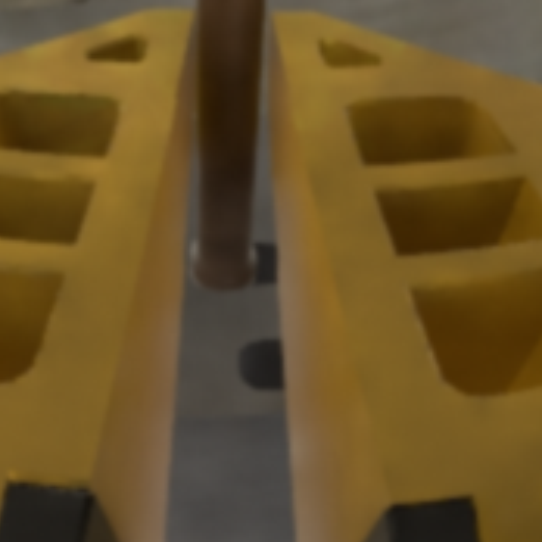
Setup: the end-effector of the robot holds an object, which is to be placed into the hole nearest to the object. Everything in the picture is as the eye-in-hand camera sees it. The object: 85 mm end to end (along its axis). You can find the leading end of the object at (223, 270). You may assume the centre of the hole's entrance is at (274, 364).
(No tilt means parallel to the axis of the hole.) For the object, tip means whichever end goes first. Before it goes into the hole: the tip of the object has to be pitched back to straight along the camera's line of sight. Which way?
Toward the lens
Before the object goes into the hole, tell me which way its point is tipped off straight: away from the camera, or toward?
Away
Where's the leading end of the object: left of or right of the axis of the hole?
left
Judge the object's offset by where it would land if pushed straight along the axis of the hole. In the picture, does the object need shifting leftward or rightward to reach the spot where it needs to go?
It needs shifting rightward.
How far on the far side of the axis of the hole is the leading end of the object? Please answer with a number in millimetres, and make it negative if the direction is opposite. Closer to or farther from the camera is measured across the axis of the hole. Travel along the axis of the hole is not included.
0
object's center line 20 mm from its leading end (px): (225, 175)
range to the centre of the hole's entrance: 13.9 cm
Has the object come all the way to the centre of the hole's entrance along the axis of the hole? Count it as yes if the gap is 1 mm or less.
no
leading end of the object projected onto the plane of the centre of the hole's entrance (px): (221, 364)
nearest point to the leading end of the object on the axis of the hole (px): (281, 270)
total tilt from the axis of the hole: 10 deg
